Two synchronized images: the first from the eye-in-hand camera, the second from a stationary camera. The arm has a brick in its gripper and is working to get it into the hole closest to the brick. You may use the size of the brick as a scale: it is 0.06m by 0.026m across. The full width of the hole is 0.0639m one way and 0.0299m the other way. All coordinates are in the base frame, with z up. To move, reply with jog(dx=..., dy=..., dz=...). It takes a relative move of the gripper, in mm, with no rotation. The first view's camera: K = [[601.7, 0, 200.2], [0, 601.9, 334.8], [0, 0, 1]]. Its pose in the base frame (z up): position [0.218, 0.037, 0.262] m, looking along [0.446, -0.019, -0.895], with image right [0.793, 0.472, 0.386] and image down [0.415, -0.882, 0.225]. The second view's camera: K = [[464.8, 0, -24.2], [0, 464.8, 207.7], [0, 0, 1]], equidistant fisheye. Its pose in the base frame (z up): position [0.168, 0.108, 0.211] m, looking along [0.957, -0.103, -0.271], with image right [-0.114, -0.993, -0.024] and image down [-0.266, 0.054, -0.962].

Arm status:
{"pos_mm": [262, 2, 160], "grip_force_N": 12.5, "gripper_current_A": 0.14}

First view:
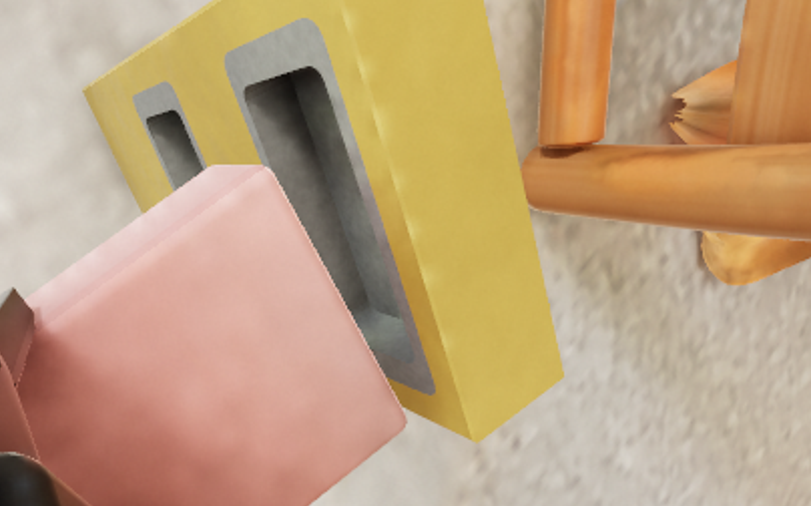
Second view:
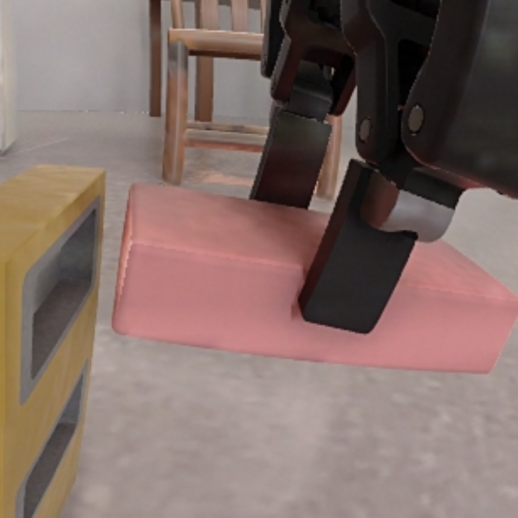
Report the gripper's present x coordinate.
262 mm
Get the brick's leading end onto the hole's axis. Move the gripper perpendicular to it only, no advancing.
jog(dx=-5, dy=3, dz=-11)
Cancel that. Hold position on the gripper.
jog(dx=0, dy=0, dz=0)
